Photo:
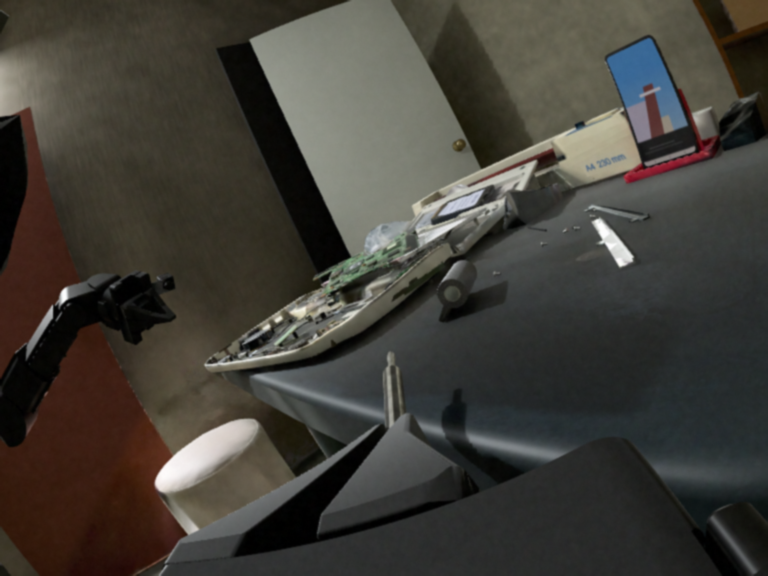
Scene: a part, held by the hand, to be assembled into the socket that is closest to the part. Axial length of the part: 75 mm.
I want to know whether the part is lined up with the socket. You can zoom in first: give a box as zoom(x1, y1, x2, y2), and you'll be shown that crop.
zoom(300, 250, 490, 440)
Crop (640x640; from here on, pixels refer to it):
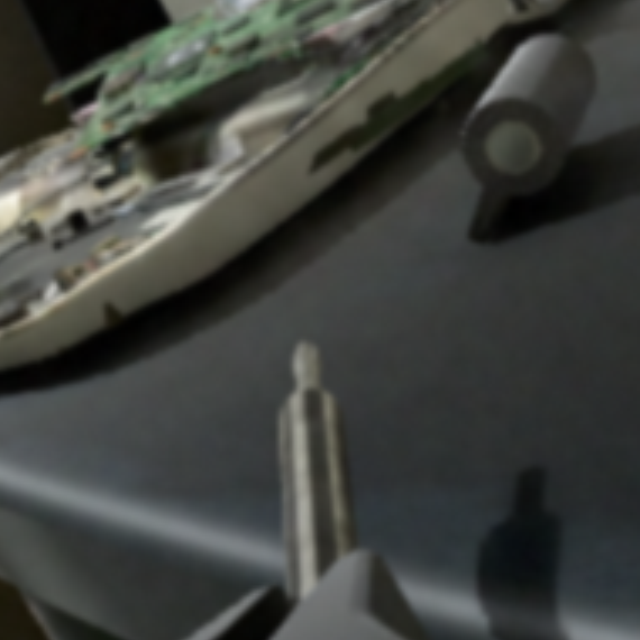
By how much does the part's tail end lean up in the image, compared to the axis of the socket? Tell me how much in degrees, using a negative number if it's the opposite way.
-3
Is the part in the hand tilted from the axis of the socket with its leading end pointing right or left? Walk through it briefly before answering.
Leading end at (305, 345)
30 mm back along its center line: (318, 497)
If it were straight, that would be at (210, 473)
The difference has a component of 102.4 px right
At about 9.33 px/mm, that's 102.4 / 9.33 = 11.0 mm
Its tail end leans asin(11.0 / 30) = 22° that way, so its leading end points left
So: Left
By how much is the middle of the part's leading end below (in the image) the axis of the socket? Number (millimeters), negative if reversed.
-3.0
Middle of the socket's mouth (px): (512, 147)
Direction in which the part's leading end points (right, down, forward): [-0.03, -0.38, 0.93]
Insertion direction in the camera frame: [0.34, -0.30, 0.89]
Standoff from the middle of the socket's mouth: 88.1 mm
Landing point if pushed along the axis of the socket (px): (464, 126)
